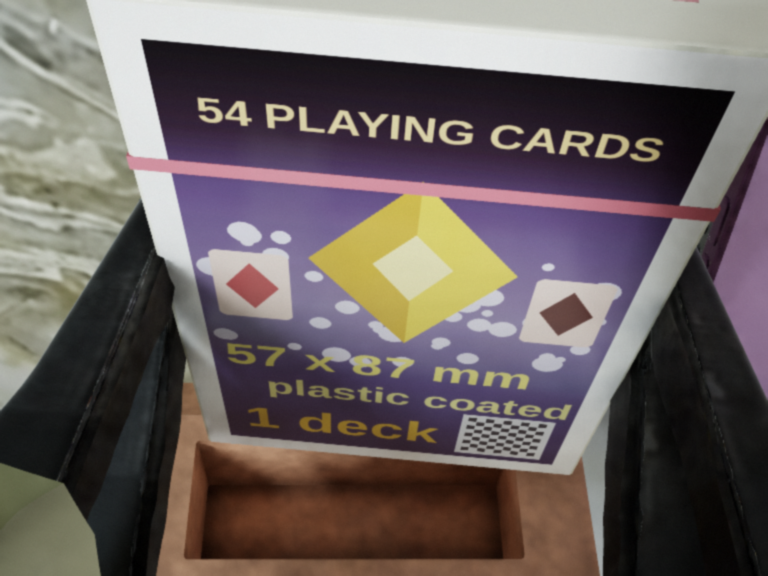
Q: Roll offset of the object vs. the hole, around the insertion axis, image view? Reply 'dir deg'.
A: cw 5.6
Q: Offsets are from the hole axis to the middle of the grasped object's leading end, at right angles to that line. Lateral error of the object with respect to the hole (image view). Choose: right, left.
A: Right
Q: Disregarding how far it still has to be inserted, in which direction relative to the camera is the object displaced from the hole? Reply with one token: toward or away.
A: away
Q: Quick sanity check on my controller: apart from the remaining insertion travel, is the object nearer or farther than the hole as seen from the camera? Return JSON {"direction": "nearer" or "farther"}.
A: {"direction": "farther"}
